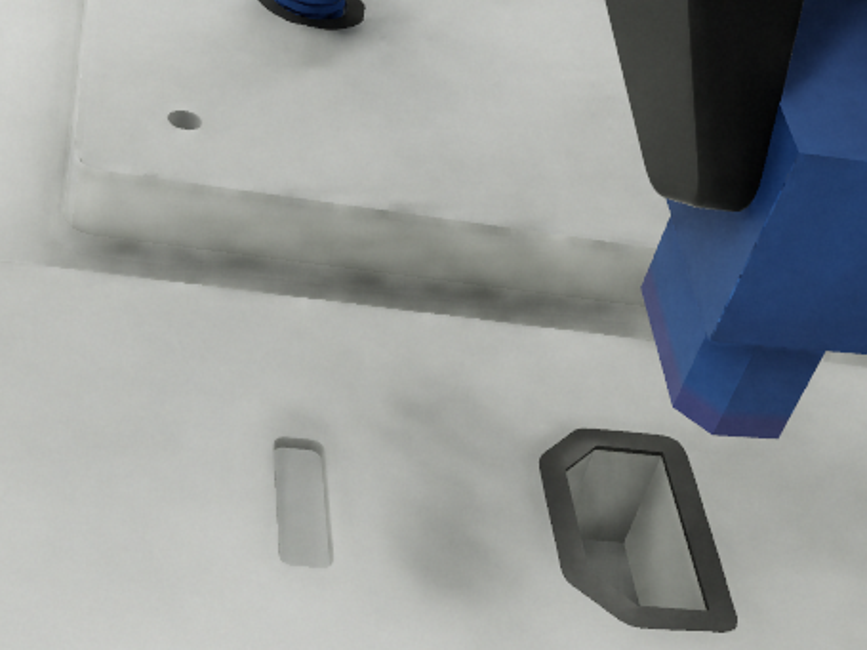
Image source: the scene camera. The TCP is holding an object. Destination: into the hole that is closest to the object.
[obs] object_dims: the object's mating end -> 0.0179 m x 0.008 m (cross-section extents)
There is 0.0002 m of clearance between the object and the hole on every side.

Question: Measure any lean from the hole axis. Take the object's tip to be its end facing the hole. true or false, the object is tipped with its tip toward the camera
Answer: false

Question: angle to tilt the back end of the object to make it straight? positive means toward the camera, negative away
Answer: -5°
